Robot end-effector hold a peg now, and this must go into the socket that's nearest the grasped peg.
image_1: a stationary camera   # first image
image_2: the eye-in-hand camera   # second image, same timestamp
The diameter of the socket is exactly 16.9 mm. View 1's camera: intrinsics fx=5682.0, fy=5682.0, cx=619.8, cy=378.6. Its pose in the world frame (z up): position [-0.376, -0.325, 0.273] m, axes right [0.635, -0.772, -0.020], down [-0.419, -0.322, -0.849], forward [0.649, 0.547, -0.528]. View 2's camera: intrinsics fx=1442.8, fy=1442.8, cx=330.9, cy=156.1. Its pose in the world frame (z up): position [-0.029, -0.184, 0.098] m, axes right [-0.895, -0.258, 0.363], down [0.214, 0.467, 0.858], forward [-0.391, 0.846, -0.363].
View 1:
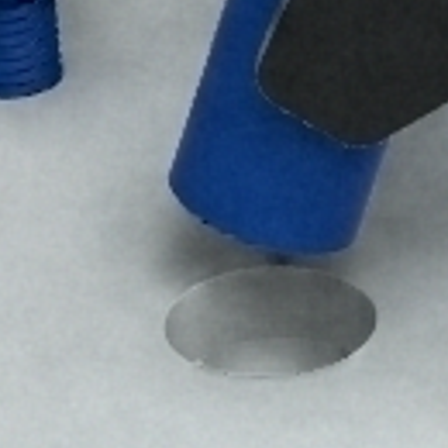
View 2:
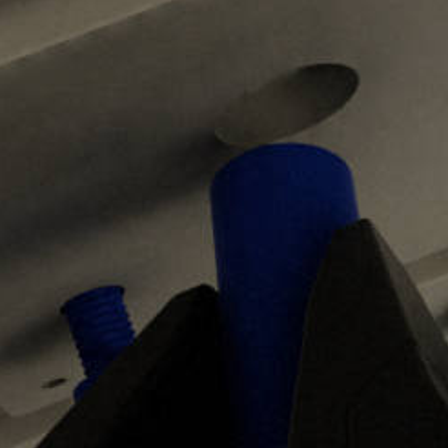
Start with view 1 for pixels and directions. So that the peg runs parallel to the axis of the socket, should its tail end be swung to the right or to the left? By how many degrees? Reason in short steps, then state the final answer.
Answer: Leading end at [261, 209]
10 mm back along its center line: [297, 102]
If it were straight, that would be at [255, 102]
The difference has a component of 42.7 px to the right
At about 12.36 px/mm, that's 42.7 / 12.36 = 3.5 mm
Its tail end leans asin(3.5 / 10) = 20° that way, so its leading end points to the left
So: Left, 20 degrees
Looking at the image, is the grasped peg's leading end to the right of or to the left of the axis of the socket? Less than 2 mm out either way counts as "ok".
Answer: ok
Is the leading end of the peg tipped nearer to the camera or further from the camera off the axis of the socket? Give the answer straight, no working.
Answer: Nearer
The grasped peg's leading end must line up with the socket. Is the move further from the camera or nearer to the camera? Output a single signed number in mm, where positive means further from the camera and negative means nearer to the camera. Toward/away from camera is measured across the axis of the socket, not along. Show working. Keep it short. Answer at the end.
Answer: View 1: leading end at [261, 209], socket at [270, 319]
View 2: leading end at [281, 185], socket at [287, 106]
Let g be the gap along the axis, d the offset away from view 1's camera, and s the offset to the right in view 1
s ≈ -0.1 mm
In view 1 it looks 9.0 mm out along the axis: 0.86 g + 0.52 d = 9.0
In view 2 it looks -4.1 mm across the axis (right is positive): -0.94 d - 0.35 s = -4.1
Solving: g = 7.8 mm, d = 4.4 mm
So: -4.4
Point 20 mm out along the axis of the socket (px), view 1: [257, 106]
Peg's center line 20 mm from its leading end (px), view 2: [300, 337]
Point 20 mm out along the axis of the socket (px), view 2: [352, 262]
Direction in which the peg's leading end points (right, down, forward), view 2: [-0.12, -0.78, 0.62]
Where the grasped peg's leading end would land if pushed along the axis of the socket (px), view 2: [257, 125]
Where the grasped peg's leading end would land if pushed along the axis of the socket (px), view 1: [266, 292]
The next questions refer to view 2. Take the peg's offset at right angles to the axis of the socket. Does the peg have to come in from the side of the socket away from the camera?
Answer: Yes
